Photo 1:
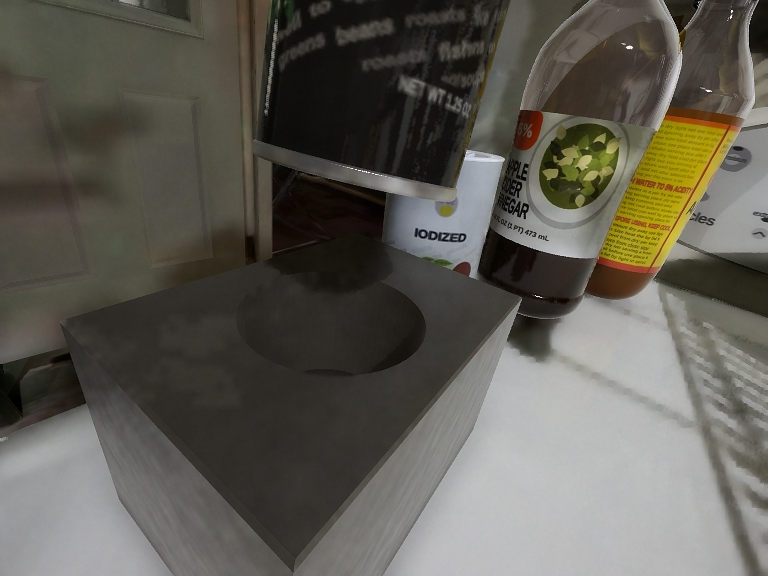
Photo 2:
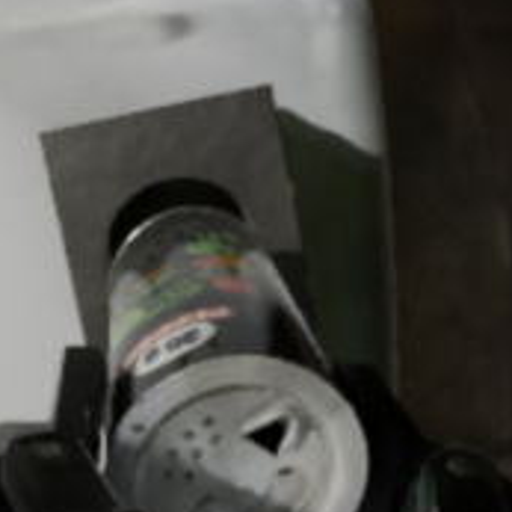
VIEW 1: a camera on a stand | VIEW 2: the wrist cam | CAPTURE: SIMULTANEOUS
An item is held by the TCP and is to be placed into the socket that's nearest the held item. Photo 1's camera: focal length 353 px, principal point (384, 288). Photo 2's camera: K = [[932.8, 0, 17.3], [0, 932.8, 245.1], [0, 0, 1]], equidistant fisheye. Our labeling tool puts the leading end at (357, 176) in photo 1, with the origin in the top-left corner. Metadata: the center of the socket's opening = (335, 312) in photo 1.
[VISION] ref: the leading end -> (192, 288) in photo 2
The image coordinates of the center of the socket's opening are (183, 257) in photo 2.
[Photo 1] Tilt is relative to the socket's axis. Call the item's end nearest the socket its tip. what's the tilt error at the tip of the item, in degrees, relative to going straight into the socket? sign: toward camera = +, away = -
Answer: +7°

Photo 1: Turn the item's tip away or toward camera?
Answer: away

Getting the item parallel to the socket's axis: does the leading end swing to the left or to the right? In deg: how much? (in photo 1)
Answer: Right, 5°

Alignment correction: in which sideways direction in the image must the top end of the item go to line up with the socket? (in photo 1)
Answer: Left

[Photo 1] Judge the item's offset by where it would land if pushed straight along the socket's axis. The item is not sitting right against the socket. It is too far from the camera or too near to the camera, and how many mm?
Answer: Too far from the camera, by 2.8 mm.

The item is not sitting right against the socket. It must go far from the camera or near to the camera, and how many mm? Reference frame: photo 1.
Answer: Near to the camera, by 2.8 mm.

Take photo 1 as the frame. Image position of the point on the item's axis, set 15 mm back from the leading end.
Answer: (373, 95)

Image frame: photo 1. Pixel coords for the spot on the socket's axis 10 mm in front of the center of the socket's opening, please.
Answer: (338, 274)

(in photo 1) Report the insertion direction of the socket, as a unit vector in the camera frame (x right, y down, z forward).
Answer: [-0.14, 0.88, 0.46]

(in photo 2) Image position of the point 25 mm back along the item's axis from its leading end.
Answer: (201, 324)

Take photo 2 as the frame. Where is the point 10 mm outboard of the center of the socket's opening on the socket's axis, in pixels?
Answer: (184, 262)

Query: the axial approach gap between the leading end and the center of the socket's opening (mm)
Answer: 30.9 mm

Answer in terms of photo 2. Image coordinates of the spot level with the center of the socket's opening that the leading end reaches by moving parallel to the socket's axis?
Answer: (187, 268)

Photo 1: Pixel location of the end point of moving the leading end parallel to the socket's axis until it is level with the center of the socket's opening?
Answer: (343, 306)

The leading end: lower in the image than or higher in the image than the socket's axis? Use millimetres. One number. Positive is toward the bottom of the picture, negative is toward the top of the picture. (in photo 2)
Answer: 3.2
